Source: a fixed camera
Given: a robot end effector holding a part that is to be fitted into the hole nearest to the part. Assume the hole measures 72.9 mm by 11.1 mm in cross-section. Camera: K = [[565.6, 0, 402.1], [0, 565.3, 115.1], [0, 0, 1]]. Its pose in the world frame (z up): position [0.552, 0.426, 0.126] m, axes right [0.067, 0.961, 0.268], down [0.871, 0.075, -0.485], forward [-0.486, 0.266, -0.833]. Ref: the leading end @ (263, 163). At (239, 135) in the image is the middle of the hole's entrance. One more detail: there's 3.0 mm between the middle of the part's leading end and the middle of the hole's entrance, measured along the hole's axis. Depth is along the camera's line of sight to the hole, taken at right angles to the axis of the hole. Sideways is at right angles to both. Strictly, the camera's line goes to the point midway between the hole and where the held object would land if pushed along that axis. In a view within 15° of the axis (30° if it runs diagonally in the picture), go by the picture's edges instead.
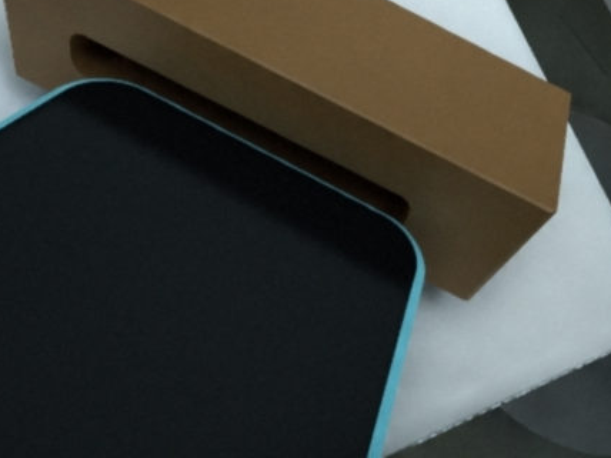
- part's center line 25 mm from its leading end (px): (196, 252)
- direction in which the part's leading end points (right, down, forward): [0.20, -0.47, 0.86]
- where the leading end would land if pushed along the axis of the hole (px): (270, 153)
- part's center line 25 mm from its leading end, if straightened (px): (189, 268)
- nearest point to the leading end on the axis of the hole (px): (231, 144)

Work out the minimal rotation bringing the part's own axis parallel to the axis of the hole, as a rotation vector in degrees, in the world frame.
[5, 10, -1]

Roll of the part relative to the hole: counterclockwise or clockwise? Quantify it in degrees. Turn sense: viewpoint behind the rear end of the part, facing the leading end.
2° clockwise

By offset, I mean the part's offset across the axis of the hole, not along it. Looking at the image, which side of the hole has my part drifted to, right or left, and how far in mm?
Right, 6.9 mm

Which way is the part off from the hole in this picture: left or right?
right

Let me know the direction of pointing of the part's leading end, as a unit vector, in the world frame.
[-0.81, 0.38, -0.43]

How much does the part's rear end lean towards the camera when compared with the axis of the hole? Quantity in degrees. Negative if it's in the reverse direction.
12
